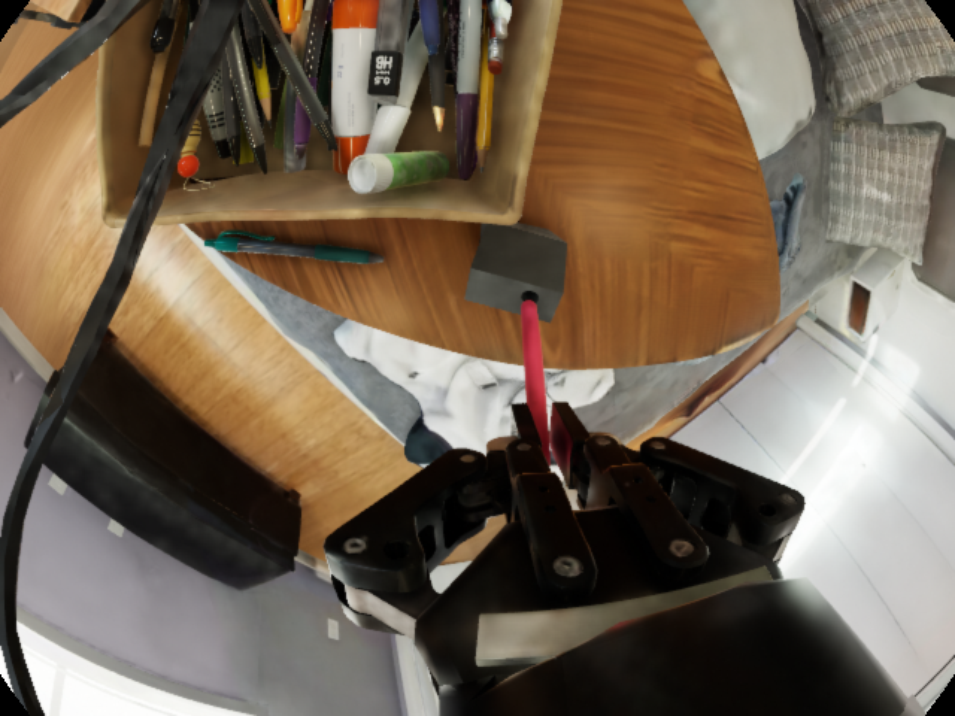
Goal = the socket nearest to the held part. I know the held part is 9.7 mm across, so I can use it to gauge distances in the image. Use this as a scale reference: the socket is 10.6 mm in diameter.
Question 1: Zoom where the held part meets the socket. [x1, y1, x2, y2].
[450, 240, 600, 390]
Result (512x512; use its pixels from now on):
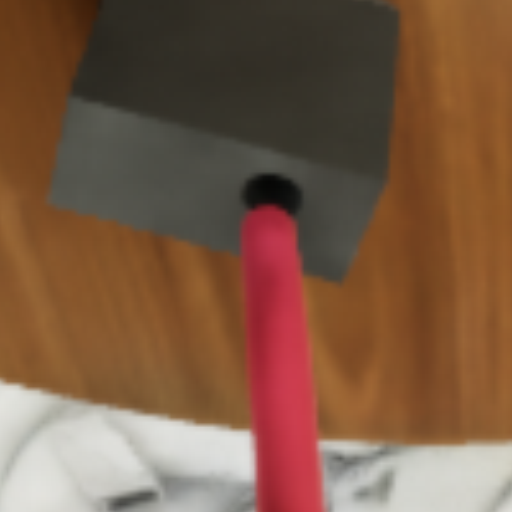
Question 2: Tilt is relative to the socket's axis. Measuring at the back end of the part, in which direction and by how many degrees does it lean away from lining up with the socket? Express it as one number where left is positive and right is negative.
-11°
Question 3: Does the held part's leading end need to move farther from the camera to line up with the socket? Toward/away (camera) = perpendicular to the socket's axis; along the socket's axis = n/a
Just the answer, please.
yes
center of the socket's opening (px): x=272, y=196
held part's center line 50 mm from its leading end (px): x=287, y=465
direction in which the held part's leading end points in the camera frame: [0.03, -0.78, 0.63]
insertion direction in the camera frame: [0.21, -0.76, 0.61]
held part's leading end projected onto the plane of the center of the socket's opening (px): x=273, y=183
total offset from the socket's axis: 3 mm
